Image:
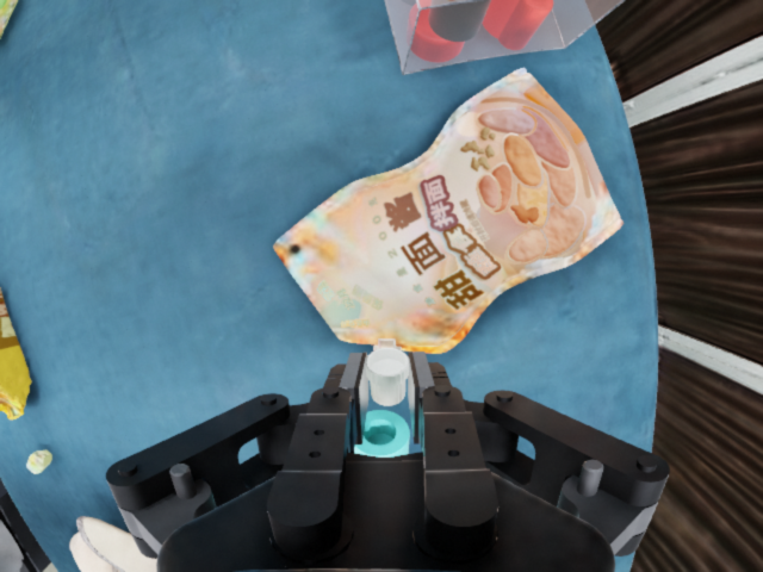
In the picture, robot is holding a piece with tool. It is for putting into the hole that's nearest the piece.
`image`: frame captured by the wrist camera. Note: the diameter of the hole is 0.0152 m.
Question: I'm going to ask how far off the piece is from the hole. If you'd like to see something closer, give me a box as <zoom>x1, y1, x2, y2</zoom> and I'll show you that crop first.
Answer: <zoom>330, 330, 450, 450</zoom>
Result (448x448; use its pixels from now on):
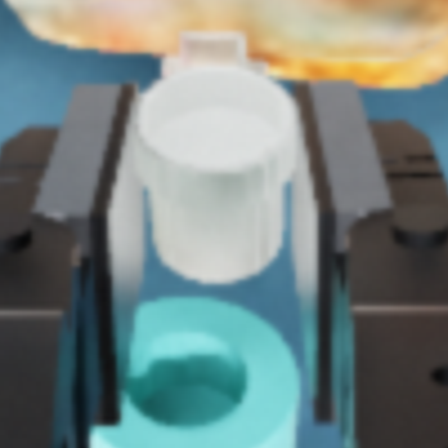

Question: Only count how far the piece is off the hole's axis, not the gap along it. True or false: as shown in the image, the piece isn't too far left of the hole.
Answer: True

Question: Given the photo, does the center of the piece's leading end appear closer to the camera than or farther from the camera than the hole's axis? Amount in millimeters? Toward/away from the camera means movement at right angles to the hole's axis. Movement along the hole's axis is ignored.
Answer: farther, 3 mm

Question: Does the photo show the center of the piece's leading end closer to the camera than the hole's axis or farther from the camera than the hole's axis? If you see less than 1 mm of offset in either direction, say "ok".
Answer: farther

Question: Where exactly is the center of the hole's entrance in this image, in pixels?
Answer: (186, 378)

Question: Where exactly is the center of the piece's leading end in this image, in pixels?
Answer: (218, 237)

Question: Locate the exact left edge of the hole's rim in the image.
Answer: (123, 379)

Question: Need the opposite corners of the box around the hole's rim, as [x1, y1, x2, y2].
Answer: [123, 331, 248, 428]

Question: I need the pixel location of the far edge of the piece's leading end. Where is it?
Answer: (216, 192)

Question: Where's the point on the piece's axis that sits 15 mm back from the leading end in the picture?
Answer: (215, 143)

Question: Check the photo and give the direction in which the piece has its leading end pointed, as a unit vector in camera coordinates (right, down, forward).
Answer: [0.03, 0.86, 0.52]

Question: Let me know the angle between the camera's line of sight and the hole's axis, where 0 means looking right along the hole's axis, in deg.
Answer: 37°

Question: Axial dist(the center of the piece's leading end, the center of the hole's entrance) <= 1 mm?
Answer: no

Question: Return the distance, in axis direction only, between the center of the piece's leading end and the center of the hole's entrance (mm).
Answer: 23 mm

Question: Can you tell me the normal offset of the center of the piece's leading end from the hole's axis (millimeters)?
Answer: 5 mm

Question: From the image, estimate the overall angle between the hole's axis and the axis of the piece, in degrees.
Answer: 1°
